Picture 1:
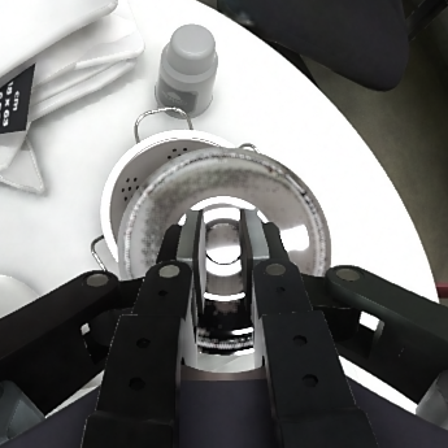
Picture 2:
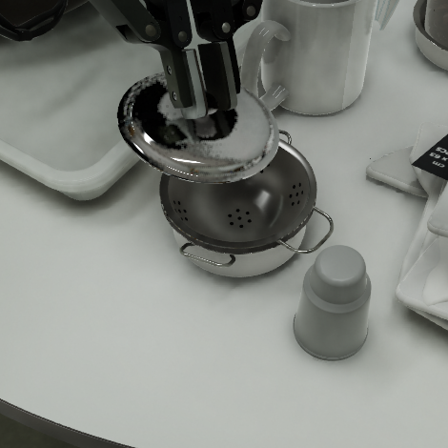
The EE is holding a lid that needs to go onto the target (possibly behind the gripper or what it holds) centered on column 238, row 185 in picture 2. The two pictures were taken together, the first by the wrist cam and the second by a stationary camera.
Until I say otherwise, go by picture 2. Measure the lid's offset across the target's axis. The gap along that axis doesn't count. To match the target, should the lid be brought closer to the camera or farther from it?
Closer
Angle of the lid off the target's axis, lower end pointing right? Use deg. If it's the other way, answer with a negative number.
-12
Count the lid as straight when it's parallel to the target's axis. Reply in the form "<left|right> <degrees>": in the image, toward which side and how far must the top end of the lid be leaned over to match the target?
left 12
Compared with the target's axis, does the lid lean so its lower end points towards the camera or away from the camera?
towards
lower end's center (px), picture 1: (224, 248)
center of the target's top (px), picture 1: (188, 212)
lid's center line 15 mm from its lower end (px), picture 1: (223, 245)
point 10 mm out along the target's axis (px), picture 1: (189, 209)
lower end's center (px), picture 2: (200, 124)
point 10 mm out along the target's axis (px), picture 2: (238, 174)
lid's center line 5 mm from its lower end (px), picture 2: (201, 118)
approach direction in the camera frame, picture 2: [-0.04, 0.57, 0.82]
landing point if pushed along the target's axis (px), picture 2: (204, 172)
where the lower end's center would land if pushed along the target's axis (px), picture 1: (210, 249)
